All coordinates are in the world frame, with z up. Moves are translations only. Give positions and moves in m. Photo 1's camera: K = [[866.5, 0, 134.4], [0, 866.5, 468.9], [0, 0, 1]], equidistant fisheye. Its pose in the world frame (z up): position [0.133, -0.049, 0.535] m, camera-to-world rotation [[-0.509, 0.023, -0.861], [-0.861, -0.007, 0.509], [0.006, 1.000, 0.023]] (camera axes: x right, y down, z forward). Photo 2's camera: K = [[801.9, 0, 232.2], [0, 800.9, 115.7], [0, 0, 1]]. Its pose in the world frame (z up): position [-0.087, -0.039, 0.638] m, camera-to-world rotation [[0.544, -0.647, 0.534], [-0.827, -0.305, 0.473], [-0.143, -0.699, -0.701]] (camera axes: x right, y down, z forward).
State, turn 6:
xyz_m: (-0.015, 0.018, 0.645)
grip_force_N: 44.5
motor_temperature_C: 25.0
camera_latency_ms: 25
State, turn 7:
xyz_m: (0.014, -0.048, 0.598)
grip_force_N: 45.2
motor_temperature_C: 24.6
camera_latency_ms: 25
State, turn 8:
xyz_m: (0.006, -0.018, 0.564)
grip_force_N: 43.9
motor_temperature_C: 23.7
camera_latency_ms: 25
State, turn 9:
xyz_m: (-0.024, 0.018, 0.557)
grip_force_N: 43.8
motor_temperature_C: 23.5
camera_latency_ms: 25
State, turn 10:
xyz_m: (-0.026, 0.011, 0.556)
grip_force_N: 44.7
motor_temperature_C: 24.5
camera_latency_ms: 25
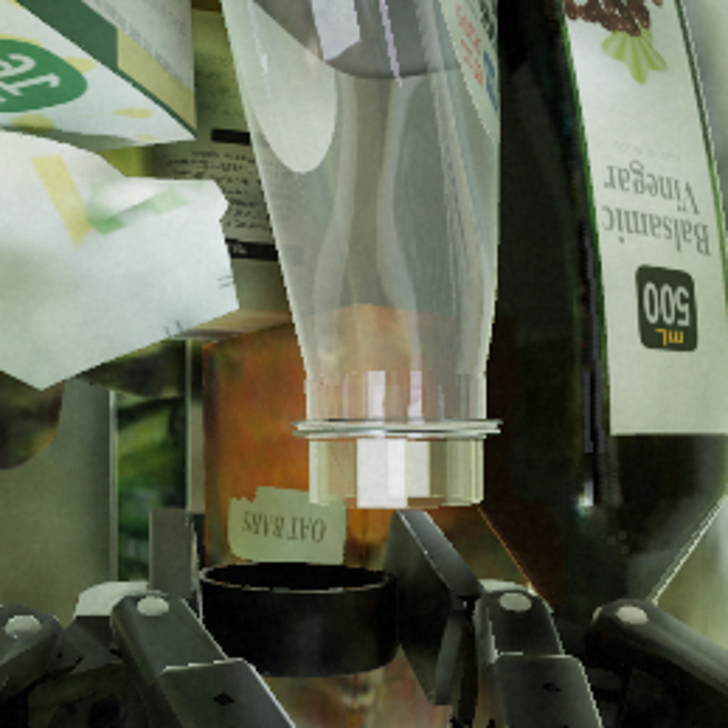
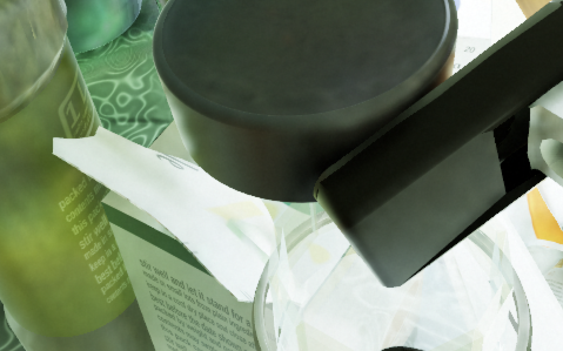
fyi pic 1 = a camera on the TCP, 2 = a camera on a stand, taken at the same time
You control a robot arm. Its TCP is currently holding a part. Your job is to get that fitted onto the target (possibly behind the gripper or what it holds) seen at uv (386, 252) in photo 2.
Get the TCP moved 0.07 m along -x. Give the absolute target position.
(-0.096, 0.011, 0.556)
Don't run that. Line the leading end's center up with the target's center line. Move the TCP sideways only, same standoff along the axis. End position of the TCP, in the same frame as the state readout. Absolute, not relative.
(-0.036, -0.006, 0.556)
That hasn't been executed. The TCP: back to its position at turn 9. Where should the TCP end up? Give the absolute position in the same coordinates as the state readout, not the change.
(-0.024, 0.018, 0.557)
